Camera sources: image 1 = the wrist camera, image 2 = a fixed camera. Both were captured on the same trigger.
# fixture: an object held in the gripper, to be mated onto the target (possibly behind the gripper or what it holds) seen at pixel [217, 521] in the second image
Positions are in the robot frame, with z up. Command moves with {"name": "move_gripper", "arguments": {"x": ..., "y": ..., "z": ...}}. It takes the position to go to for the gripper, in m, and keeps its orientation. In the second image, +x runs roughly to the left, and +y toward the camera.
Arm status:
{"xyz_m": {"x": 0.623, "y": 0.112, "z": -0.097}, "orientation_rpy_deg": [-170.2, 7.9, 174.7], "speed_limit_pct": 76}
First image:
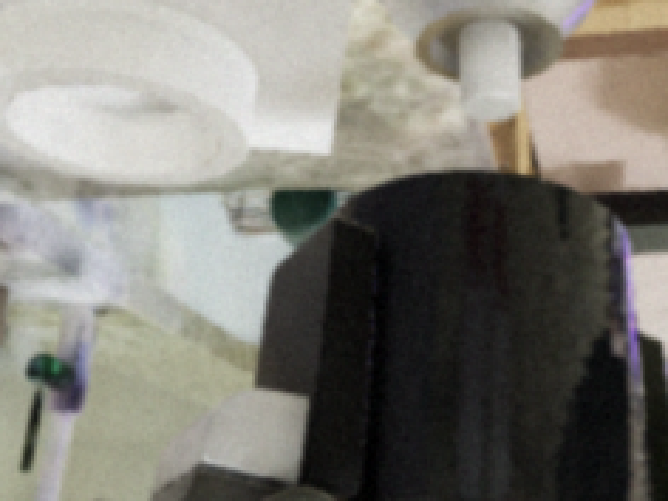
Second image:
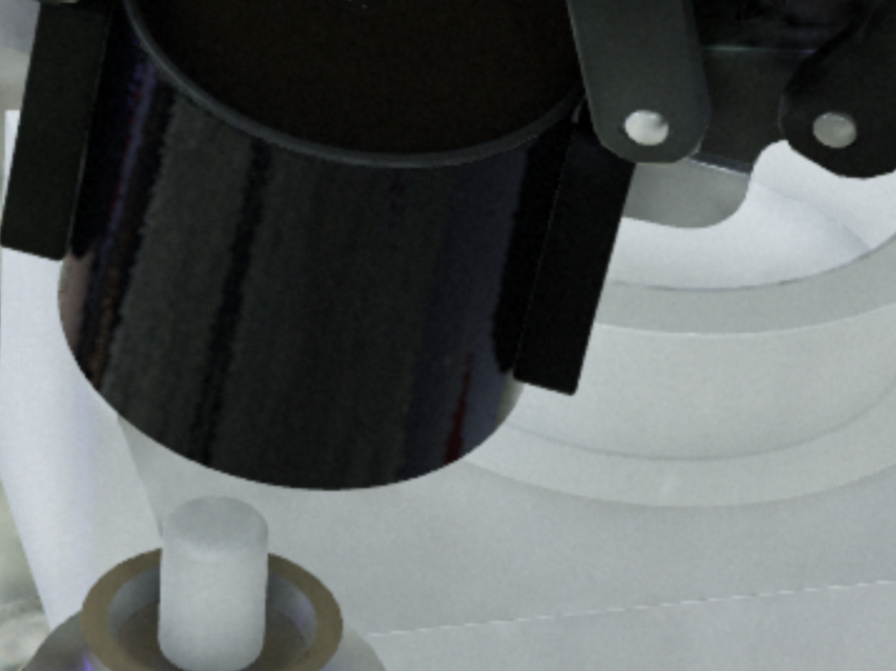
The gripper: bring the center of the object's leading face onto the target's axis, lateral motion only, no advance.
{"name": "move_gripper", "arguments": {"x": 0.631, "y": 0.105, "z": -0.097}}
